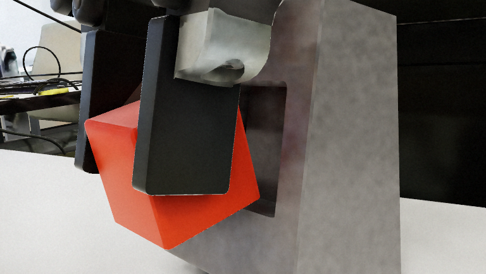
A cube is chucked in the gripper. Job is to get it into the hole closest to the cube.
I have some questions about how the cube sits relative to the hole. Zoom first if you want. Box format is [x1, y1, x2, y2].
[70, 30, 310, 270]
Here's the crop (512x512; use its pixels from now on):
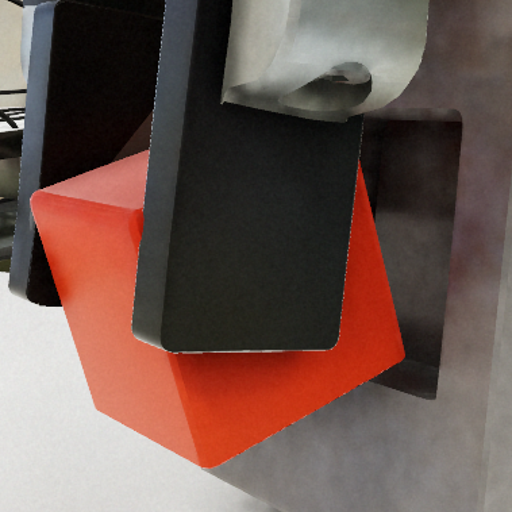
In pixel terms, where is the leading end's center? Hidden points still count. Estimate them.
(311, 233)
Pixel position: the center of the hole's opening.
(356, 240)
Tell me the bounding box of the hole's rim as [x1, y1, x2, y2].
[268, 105, 465, 403]
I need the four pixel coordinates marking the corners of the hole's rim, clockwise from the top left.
(291, 105), (465, 108), (435, 403), (268, 348)
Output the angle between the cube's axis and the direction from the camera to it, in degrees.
59 deg
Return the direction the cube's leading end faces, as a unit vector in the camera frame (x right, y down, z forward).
[0.76, -0.35, 0.55]
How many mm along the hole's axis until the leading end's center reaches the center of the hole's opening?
7.2 mm
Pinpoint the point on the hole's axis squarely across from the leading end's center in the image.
(312, 238)
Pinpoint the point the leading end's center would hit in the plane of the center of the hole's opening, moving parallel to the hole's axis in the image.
(355, 235)
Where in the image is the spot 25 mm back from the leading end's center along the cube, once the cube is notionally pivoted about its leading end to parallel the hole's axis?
(133, 223)
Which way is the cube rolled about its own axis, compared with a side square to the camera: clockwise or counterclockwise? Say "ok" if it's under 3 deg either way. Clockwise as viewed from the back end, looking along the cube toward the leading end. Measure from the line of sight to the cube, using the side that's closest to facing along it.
clockwise
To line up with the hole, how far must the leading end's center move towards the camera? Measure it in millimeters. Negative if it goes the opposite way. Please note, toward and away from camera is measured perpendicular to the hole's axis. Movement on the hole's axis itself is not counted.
0.3
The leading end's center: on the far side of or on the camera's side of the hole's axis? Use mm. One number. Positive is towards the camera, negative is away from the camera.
-0.3
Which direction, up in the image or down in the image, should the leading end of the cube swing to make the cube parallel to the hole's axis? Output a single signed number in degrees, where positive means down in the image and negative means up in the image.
23
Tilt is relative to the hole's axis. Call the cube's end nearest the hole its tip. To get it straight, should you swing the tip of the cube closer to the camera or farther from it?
farther
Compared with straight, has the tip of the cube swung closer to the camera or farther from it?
closer
